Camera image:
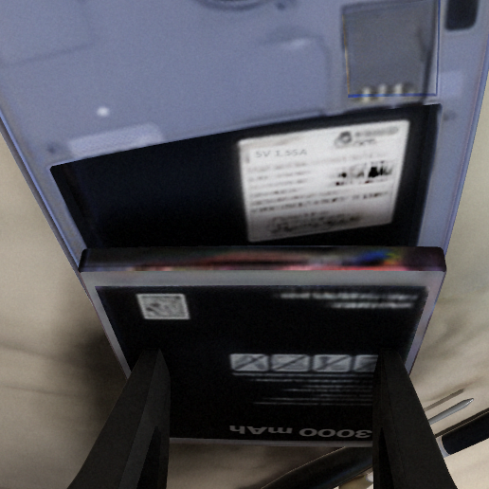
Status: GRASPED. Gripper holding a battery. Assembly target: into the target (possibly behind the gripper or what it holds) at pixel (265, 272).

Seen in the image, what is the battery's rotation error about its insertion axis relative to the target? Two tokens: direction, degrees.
clockwise 2
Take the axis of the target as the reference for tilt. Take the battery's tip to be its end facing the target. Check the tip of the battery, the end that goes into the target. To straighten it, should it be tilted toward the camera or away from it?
Toward the camera
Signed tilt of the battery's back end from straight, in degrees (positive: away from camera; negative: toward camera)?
-2°
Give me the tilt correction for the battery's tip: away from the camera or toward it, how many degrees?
Toward the camera, 2°
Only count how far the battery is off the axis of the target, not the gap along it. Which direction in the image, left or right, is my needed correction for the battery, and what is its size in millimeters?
Right, 3.0 mm
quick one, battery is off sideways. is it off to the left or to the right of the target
to the left
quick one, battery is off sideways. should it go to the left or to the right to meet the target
to the right
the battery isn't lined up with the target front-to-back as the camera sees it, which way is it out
back, away from the camera
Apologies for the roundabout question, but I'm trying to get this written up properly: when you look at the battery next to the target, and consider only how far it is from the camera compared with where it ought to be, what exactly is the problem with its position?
It's too far from the camera
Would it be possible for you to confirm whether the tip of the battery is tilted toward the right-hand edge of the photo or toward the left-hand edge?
It is tilted toward the right-hand edge.
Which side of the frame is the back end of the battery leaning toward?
Left
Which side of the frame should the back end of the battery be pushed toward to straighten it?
Right
